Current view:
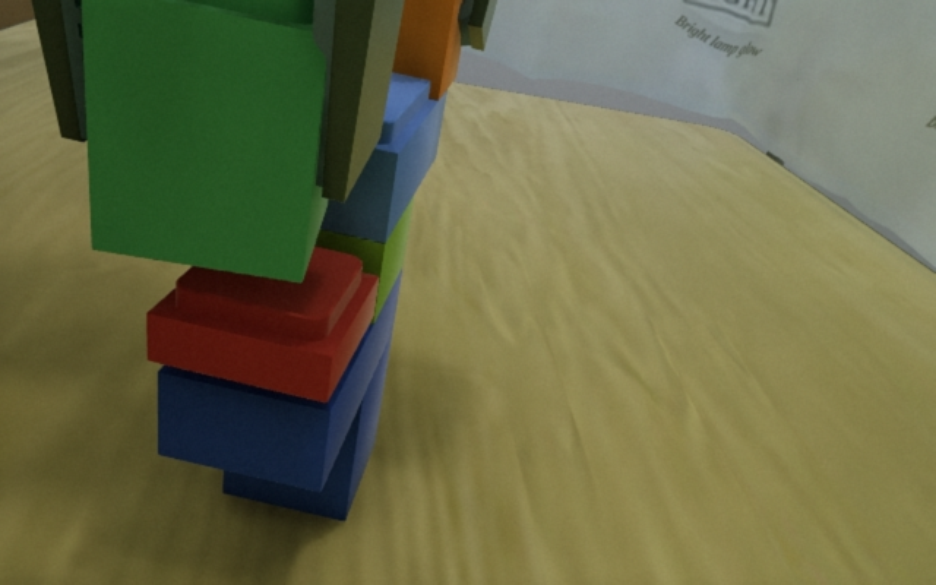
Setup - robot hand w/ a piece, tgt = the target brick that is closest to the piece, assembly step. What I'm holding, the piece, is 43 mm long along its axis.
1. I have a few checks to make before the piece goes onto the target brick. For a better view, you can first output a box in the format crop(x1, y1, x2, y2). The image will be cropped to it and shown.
crop(0, 0, 550, 550)
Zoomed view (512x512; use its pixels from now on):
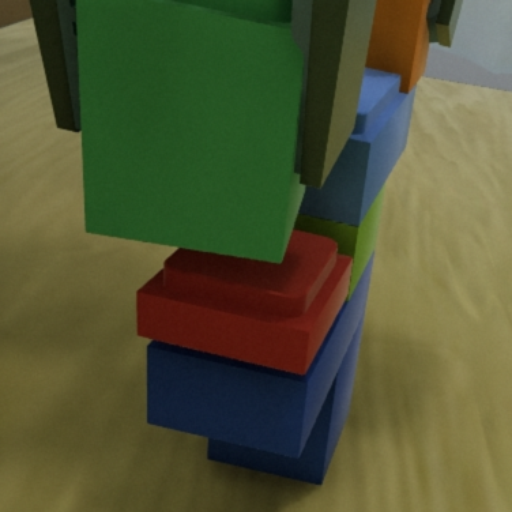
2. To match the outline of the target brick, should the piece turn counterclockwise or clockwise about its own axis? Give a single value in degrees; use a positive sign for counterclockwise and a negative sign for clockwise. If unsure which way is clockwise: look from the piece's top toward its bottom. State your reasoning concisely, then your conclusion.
Across its bottom, its midline runs from (119, 194) to (294, 224)
Matched to the target brick, that would run from (126, 189) to (291, 230)
So it's rolled about 10° counterclockwise
=> -10
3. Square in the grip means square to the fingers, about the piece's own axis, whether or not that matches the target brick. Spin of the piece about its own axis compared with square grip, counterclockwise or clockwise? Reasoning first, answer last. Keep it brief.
Across its bottom, its midline runs from (119, 194) to (294, 224)
Square in the fingers, that would run from (125, 189) to (291, 229)
So it's rolled about 9° counterclockwise
=> counterclockwise
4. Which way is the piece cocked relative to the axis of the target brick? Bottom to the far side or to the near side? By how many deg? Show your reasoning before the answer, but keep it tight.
Bottom at (208, 209)
30 mm back along its center line: (217, 47)
If it were straight, that would be at (215, 45)
The difference has a component of 1.2 px to the near side
At about 1.28 px/mm, that's 1.2 / 1.28 = 0.9 mm
Its top leans asin(0.9 / 30) = 2° that way, so its bottom points to the far side
=> 2 degrees to the far side
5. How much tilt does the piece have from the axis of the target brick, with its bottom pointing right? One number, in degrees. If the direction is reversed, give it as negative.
-1
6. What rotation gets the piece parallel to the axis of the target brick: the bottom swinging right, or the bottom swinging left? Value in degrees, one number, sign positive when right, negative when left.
1
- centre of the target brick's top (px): (257, 251)
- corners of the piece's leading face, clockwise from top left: (147, 164), (305, 191), (281, 264), (84, 233)
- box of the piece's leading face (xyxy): [84, 164, 305, 264]
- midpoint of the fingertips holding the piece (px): (216, 123)
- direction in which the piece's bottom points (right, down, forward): [-0.20, 0.86, 0.47]
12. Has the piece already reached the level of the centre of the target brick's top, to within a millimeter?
no
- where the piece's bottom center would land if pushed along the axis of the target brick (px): (207, 244)
